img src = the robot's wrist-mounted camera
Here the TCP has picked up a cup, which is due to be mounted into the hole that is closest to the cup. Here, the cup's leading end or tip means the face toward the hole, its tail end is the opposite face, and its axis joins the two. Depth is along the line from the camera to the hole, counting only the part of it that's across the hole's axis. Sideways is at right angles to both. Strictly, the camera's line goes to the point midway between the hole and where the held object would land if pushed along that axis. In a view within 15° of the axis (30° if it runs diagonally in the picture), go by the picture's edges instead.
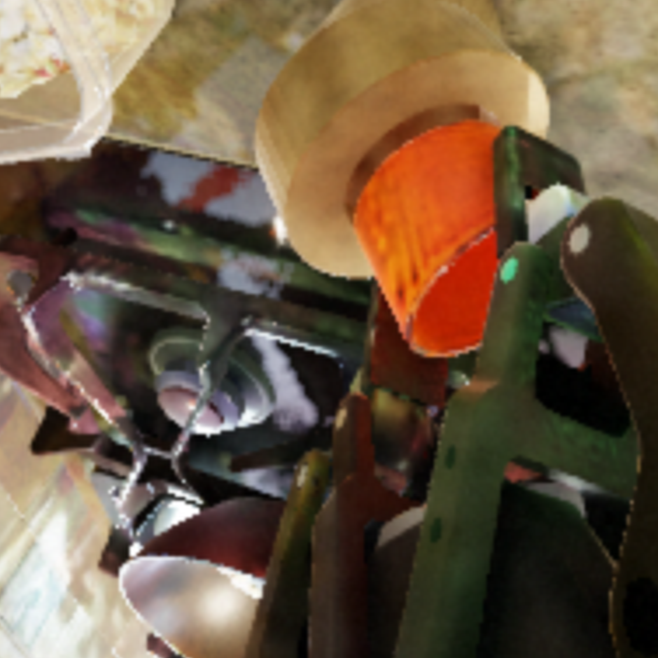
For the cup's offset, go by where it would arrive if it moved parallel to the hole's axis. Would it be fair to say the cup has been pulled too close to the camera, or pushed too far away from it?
pulled
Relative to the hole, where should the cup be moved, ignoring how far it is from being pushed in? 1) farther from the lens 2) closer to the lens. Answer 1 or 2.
1
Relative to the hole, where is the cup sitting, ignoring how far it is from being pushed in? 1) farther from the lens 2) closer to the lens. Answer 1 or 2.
2
